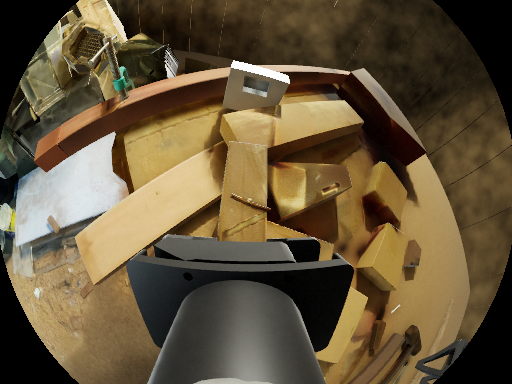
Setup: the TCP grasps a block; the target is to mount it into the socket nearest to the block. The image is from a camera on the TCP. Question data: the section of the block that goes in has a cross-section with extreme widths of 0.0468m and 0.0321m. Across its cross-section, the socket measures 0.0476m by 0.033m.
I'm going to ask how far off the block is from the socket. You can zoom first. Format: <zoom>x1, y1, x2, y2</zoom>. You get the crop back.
<zoom>90, 20, 370, 300</zoom>
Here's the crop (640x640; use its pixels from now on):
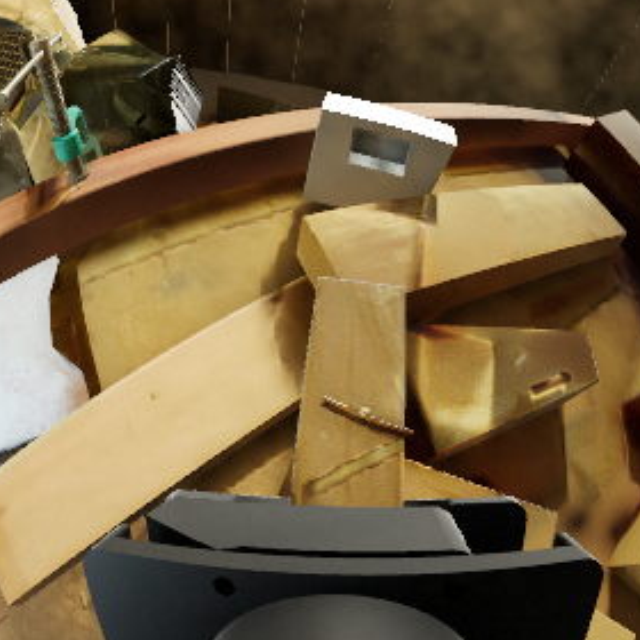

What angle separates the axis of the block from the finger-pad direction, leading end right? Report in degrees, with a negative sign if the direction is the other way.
4

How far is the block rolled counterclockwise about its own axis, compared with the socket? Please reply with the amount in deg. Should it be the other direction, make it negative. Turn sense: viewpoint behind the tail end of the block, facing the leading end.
8

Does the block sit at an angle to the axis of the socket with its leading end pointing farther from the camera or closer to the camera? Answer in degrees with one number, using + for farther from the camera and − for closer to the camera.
2

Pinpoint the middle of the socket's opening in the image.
(379, 152)

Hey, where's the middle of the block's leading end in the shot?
(362, 300)

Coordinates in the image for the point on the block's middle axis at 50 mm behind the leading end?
(353, 385)

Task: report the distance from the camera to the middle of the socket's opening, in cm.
32.1 cm

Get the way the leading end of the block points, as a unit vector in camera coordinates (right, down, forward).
[0.06, -0.90, 0.43]

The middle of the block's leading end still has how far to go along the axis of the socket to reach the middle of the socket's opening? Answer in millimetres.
Unclear from this far: about 128 to 161 mm. A closer look would settle it.

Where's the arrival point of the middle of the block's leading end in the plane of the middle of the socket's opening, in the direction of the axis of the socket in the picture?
(380, 152)

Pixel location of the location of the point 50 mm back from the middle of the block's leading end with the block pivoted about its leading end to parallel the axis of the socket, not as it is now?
(353, 386)
